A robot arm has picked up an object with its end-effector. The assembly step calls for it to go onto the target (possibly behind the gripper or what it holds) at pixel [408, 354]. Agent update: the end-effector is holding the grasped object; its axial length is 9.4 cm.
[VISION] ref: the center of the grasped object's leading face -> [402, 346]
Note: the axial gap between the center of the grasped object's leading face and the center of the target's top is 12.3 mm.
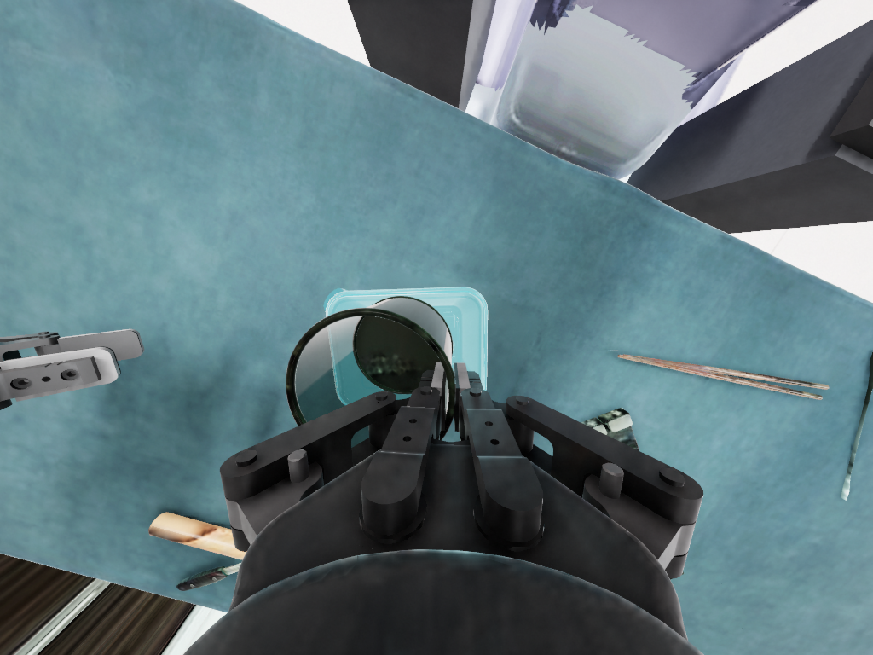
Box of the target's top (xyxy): [354, 316, 459, 389]
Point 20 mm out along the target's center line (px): [406, 362]
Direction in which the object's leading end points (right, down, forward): [0.06, -0.20, 0.98]
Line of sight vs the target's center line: 21 degrees
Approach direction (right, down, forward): [0.01, -0.25, 0.97]
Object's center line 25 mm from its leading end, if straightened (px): [398, 356]
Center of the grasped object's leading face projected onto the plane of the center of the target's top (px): [404, 341]
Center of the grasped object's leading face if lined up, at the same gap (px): [407, 359]

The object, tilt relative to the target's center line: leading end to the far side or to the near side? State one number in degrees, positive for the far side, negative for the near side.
1

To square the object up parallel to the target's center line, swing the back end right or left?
Right

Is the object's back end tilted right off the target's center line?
No

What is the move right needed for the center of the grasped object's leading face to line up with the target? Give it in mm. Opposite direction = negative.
7.3

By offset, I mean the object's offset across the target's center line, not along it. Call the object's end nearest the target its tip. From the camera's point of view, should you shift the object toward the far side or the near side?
The far side

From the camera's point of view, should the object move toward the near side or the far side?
Toward the far side.
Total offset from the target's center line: 12.3 mm
